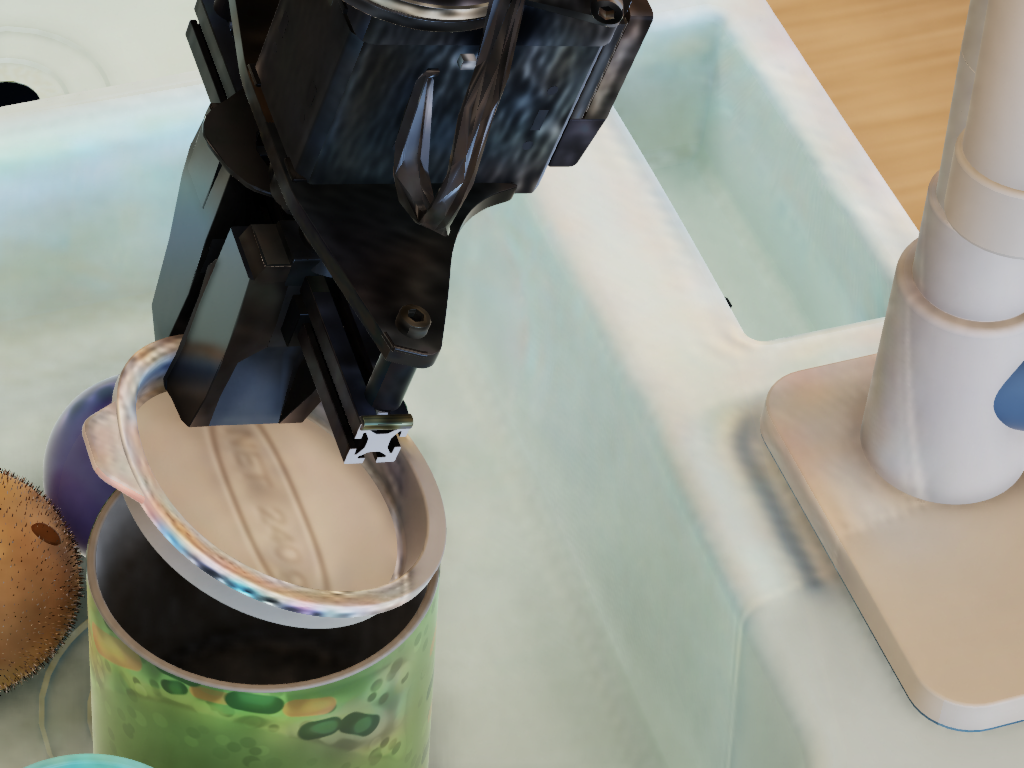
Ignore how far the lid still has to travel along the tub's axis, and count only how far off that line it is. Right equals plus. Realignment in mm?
1 mm
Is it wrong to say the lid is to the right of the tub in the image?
Yes
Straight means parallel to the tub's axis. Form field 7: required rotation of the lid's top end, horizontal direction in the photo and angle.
Left, 24°
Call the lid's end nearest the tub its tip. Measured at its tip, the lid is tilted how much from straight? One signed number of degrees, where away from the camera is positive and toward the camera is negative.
-4°
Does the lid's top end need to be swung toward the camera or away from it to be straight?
The top end needs to be swung toward the camera.
